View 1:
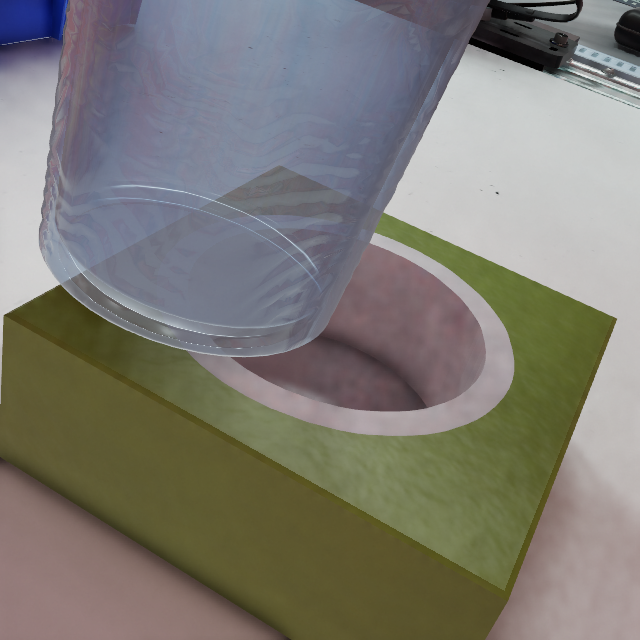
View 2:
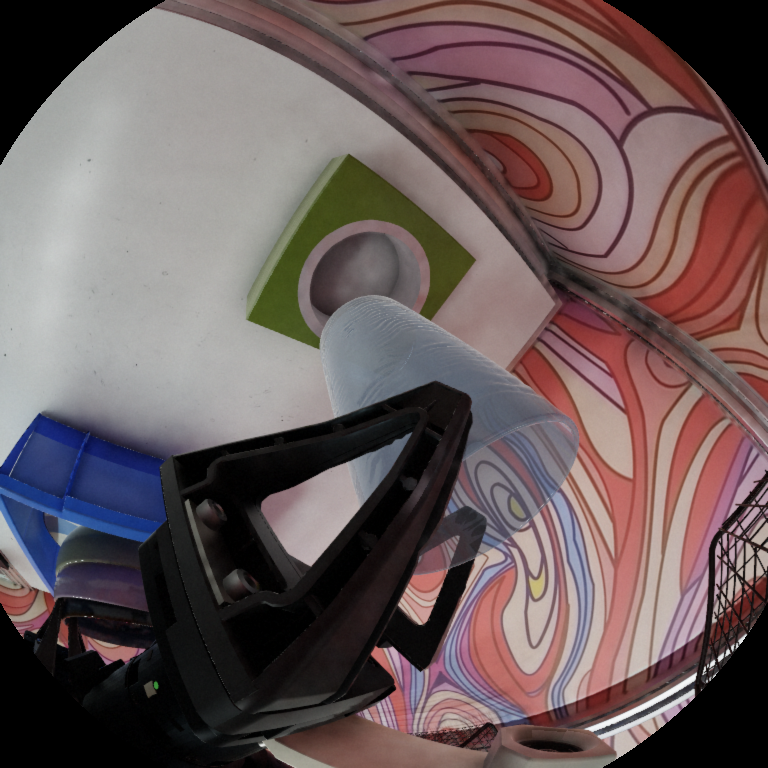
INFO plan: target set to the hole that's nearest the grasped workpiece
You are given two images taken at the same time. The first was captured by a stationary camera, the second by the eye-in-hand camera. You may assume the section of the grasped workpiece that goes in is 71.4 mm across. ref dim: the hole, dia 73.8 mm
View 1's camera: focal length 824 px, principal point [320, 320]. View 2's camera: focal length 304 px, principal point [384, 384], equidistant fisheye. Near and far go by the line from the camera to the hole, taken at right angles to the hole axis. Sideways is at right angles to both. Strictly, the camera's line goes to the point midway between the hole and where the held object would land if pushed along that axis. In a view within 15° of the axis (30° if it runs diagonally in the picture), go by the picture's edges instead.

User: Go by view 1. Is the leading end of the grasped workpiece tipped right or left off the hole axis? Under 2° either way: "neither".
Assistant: Left
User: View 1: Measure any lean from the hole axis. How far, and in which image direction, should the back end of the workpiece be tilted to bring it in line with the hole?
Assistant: 5° to the left
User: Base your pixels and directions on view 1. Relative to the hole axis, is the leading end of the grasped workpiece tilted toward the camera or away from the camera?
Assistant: Toward
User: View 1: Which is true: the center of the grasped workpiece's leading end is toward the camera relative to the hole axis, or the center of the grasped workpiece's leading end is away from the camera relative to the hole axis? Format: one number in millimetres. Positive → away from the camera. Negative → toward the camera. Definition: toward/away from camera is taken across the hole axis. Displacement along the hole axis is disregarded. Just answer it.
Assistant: -7.4
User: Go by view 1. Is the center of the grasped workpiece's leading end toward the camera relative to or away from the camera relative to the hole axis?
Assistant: Toward
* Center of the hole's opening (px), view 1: [340, 307]
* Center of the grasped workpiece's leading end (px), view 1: [190, 270]
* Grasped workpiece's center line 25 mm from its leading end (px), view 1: [221, 171]
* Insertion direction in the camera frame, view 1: [-0.24, 0.80, 0.55]
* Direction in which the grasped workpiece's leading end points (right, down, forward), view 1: [-0.33, 0.81, 0.48]
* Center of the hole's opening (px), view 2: [368, 289]
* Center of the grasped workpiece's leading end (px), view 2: [369, 343]
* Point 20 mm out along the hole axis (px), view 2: [379, 300]
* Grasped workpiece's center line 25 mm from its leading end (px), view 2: [380, 359]
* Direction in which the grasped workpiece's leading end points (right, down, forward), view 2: [-0.33, -0.51, 0.80]
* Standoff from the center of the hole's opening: 4.8 mm
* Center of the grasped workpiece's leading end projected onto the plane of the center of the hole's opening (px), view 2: [366, 339]
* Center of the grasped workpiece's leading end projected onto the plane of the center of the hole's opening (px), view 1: [187, 287]
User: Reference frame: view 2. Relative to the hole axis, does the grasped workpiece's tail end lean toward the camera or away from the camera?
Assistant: Toward
